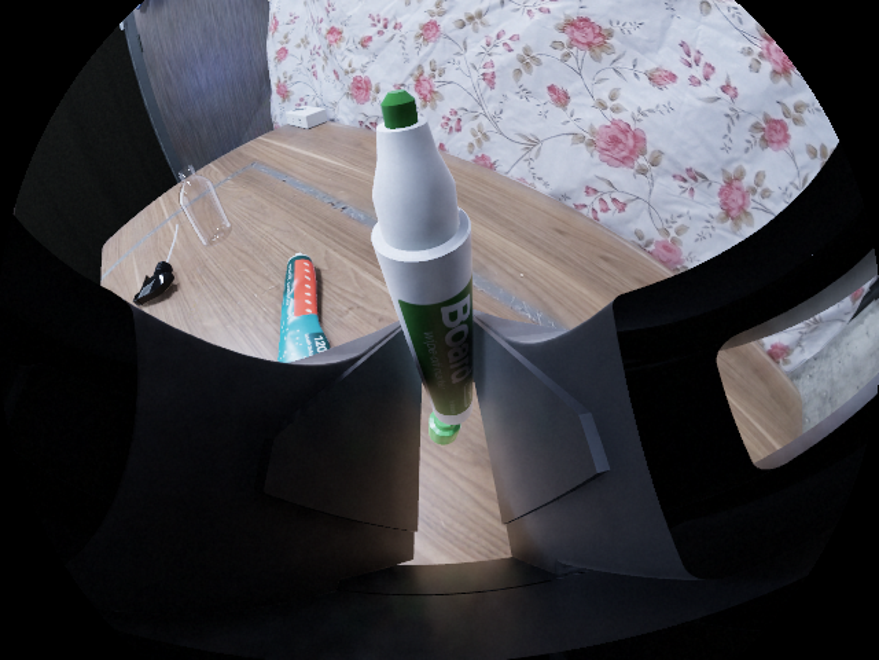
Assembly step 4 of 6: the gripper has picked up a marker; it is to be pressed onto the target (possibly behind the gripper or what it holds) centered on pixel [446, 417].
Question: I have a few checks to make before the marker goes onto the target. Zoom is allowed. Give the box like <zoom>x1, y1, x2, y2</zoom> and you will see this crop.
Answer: <zoom>380, 340, 520, 480</zoom>
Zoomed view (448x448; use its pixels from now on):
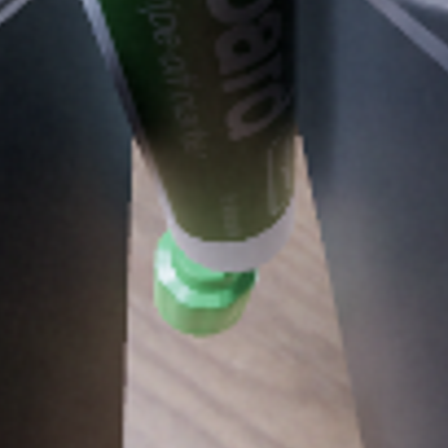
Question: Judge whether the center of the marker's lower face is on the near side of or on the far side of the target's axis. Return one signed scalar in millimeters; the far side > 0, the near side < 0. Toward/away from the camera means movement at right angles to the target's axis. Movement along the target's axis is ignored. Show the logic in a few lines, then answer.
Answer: Leading end at (232, 213), target at (209, 247)
Gap along the axis ≈ 20.5 mm
Pushed straight on, it lands at (222, 255)
Its miss has a component of 5.2 px to the near side
Scale that way ≈ 6.13 px/mm
Offset = 5.2 / 6.13 = 0.8 mm
Answer: -0.8
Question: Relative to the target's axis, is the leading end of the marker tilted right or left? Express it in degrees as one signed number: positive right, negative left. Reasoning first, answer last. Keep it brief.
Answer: Leading end at (232, 213)
50 mm back along its center line: (198, 28)
If it were straight, that would be at (273, 31)
The difference has a component of 74.2 px left
At about 11.2 px/mm, that's 74.2 / 11.2 = 6.6 mm
Its back end leans asin(6.6 / 50) = 8° that way, so its leading end points right
Answer: 8
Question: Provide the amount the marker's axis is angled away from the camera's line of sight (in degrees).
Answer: 19°
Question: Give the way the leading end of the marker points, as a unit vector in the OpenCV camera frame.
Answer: [0.10, 0.55, 0.83]
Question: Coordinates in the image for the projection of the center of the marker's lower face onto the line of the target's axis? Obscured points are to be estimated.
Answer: (217, 204)
